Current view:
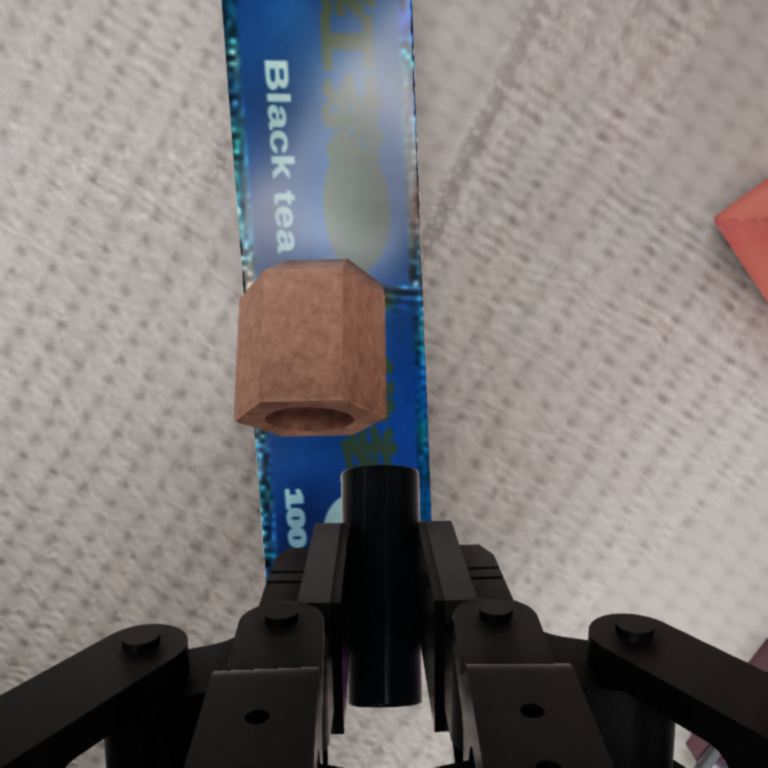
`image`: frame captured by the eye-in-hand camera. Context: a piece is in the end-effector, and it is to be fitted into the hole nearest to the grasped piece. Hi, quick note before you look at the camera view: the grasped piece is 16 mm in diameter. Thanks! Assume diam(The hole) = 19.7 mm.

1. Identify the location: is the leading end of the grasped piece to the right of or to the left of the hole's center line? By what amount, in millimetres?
15 mm right
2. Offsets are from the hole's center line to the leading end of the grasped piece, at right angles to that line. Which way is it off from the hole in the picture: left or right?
Right
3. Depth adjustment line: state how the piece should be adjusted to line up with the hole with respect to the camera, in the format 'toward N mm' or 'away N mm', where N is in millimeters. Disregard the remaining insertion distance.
away 11 mm
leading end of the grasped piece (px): (379, 472)
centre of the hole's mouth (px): (309, 419)
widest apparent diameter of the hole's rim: 89 px
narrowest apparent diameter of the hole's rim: 23 px
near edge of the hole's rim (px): (308, 407)
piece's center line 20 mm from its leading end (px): (382, 572)
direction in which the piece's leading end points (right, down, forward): [-0.02, -0.95, 0.30]
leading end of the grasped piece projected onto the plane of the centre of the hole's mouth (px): (379, 405)
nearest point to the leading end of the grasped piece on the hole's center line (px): (308, 482)
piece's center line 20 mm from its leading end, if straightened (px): (381, 572)
